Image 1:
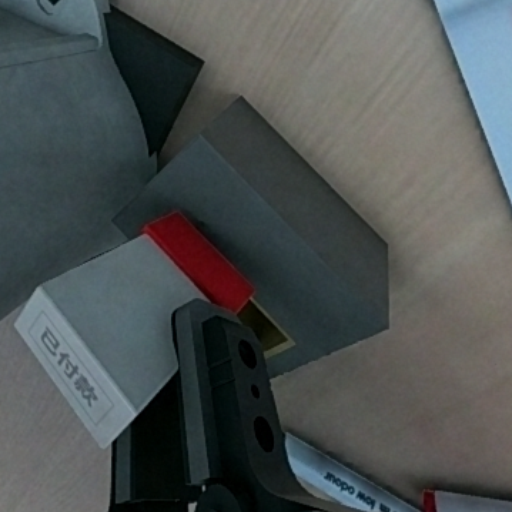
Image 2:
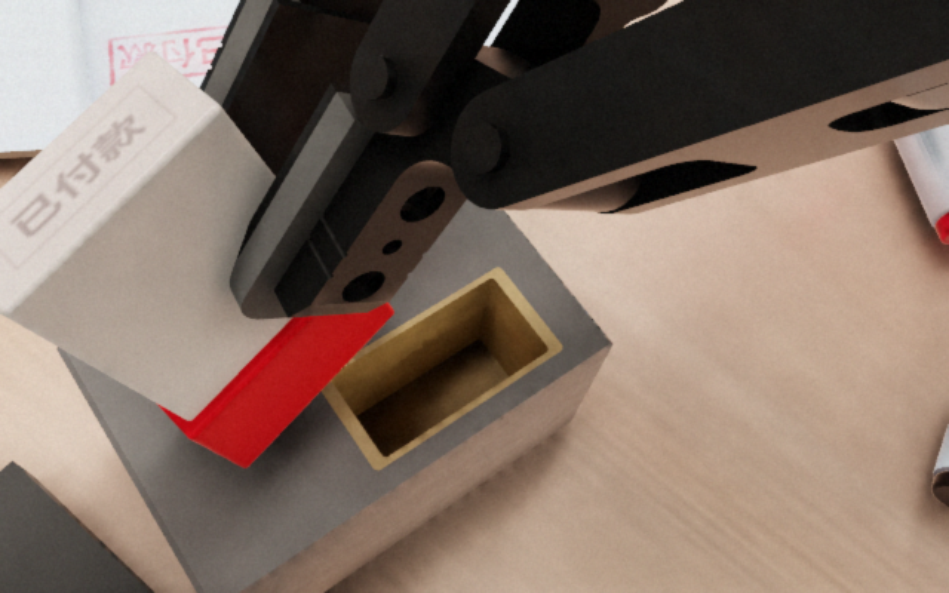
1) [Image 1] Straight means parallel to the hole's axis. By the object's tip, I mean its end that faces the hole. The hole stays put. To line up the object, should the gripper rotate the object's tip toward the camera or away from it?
Rotate the tip 12° toward the camera.
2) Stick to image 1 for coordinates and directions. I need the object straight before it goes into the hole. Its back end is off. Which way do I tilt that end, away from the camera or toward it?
Away from the camera.
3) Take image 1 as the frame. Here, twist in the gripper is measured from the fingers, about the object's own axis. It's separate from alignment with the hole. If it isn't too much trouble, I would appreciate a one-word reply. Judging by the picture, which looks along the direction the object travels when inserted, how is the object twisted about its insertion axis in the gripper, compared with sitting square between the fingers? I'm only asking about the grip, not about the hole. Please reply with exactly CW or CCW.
CCW
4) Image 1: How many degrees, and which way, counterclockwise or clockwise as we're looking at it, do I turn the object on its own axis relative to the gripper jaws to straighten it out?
16 degrees clockwise
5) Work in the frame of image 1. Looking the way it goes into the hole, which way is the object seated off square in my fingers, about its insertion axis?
Counterclockwise
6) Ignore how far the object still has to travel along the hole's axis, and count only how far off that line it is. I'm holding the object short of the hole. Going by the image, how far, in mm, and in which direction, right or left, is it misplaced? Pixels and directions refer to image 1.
18.3 mm, left
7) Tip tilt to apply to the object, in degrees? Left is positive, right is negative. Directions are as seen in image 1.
+10°
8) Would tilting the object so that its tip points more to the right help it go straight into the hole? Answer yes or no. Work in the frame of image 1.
no
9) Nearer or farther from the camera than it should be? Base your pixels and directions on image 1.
nearer
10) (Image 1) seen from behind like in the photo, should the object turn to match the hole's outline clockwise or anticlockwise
clockwise
